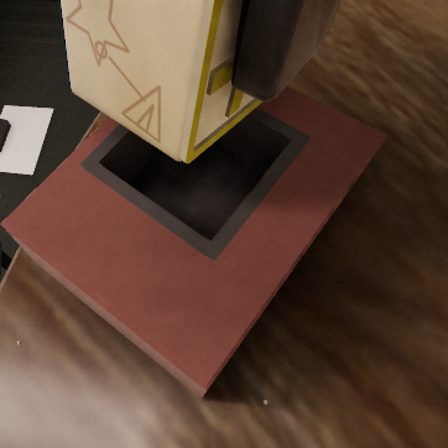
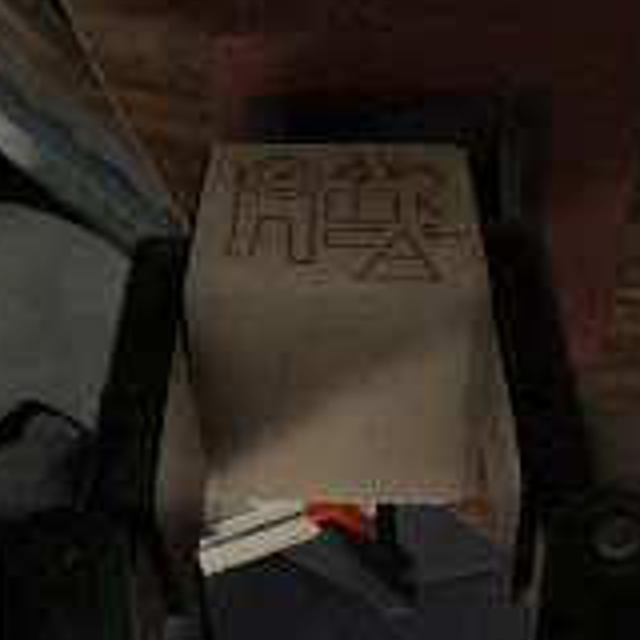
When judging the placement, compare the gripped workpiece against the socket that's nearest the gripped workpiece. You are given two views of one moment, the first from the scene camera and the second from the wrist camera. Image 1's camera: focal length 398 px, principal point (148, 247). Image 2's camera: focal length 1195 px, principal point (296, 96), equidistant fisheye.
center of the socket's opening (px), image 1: (194, 151)
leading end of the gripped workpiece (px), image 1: (169, 96)
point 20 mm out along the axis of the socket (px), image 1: (196, 82)
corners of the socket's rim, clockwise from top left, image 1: (180, 78), (293, 137), (210, 240), (95, 165)
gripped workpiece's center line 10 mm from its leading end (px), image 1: (175, 49)
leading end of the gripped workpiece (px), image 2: (338, 246)
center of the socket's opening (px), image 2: (400, 199)
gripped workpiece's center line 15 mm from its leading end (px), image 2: (338, 317)
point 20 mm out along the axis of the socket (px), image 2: (408, 317)
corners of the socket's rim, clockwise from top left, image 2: (271, 113), (528, 103), (511, 273), (287, 281)
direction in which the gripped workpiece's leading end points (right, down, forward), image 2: [0.03, -0.44, 0.90]
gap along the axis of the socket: 10.0 mm
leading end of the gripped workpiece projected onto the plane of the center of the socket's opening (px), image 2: (337, 189)
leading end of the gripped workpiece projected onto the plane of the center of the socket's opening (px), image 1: (171, 128)
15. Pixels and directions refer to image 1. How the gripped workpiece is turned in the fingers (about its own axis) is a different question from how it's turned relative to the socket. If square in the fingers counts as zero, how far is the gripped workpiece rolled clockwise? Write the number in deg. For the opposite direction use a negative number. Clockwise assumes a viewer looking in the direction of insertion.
2
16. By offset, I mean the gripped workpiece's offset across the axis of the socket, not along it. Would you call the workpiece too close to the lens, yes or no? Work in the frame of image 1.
No
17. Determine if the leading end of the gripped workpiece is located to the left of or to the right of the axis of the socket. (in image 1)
left
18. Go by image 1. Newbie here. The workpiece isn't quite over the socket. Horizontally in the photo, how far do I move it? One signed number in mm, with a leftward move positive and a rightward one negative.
-5.2 mm
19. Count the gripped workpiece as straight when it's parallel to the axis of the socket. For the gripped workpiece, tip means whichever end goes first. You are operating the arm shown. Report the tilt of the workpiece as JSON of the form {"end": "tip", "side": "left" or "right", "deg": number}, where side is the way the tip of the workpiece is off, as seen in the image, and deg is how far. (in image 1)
{"end": "tip", "side": "left", "deg": 9}
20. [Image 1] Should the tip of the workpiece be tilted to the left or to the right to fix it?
The tip should be tilted to the right.
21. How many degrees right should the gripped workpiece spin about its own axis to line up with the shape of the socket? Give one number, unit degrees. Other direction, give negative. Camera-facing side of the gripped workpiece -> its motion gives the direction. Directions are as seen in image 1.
1
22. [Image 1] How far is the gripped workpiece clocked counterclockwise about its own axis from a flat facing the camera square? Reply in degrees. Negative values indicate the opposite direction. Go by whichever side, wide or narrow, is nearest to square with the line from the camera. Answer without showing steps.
-34
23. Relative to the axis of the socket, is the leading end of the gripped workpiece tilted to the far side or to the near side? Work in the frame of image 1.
near side
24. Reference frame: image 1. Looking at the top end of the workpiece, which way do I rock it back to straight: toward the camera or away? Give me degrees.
Toward the camera, 12°
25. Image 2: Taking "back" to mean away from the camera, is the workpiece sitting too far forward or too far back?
too far forward
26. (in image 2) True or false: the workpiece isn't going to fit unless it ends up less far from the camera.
False
